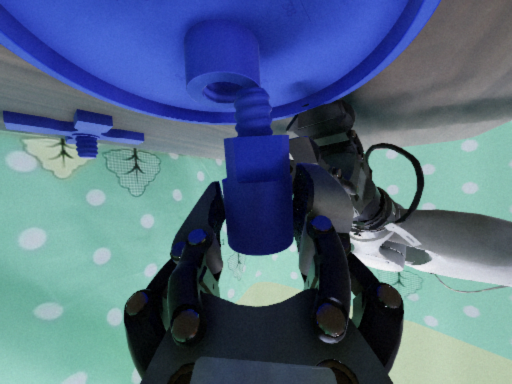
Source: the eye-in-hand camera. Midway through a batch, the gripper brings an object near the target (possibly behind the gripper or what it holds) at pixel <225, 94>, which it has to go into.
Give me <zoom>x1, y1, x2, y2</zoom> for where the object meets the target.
<zoom>140, 40, 380, 280</zoom>
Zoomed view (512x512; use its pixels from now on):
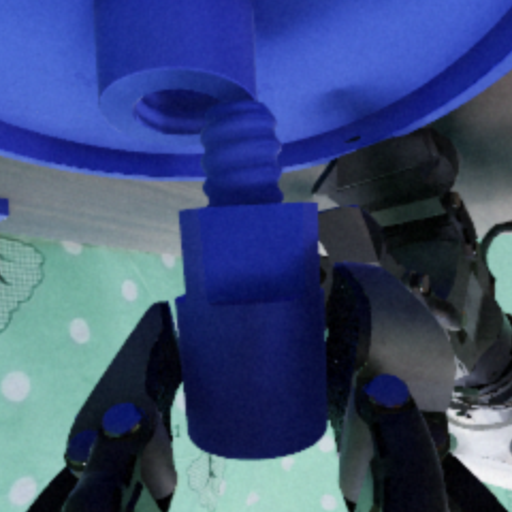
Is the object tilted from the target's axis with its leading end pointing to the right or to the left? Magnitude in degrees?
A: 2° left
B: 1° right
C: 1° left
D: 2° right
A
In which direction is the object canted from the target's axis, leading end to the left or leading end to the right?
Left
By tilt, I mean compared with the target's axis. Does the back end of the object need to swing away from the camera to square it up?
No
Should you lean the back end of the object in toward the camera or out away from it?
toward
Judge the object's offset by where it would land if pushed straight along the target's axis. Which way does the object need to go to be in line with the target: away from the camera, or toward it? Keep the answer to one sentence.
It needs to go away from the camera.
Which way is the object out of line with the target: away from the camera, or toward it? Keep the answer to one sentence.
It is out of line toward the camera.
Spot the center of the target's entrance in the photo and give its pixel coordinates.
[181, 115]
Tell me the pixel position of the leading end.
[237, 110]
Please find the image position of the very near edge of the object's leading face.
[240, 98]
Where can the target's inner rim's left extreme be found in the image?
[134, 115]
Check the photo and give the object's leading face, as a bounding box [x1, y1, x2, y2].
[204, 98, 270, 119]
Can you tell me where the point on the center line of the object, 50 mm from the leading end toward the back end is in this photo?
[249, 295]
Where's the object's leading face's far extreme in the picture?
[236, 119]
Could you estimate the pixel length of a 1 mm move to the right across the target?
3.6
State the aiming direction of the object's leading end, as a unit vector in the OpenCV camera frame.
[-0.06, -0.98, -0.20]
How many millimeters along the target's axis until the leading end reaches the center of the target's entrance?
2.1 mm
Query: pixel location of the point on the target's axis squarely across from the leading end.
[182, 122]
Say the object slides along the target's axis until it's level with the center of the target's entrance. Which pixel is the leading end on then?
[237, 102]
